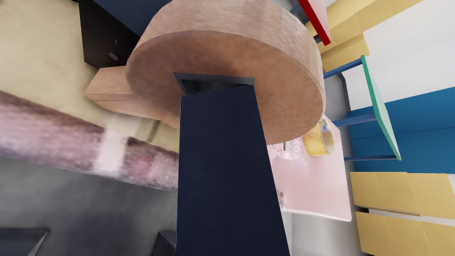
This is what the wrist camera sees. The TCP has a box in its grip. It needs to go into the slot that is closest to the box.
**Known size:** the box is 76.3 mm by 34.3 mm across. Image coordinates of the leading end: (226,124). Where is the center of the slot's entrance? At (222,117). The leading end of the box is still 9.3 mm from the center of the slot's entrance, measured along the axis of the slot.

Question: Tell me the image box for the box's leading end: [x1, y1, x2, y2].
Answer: [180, 83, 253, 144]
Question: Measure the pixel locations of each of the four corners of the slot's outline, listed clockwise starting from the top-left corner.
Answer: (180,79), (249,84), (245,138), (209,134)
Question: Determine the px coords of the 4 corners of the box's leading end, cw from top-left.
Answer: (180,95), (253,83), (249,139), (213,144)
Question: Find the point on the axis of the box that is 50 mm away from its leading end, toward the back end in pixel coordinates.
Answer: (235,205)
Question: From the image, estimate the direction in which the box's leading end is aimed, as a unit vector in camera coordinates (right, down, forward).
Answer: [-0.10, -0.91, 0.41]
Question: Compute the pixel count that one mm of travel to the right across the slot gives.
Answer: 1.3
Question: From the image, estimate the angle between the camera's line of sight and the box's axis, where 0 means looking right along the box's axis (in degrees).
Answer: 64 degrees
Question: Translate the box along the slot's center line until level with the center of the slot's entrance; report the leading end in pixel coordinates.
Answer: (228,112)
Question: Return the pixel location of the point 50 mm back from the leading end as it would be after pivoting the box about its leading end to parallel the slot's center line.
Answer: (211,204)
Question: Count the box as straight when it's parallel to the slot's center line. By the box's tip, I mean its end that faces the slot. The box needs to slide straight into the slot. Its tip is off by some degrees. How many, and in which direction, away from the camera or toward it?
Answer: 2 degrees, away from the camera.
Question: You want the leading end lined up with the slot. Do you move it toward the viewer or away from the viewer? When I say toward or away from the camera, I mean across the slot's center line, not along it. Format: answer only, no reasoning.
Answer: Away
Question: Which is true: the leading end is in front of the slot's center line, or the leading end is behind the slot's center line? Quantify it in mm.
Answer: In front, 9.3 mm
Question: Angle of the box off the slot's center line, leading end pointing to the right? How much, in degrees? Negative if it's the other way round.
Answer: -15
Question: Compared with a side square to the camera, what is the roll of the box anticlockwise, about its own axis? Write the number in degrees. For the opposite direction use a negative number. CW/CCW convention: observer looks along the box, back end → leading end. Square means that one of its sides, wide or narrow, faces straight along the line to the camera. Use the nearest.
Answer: 4
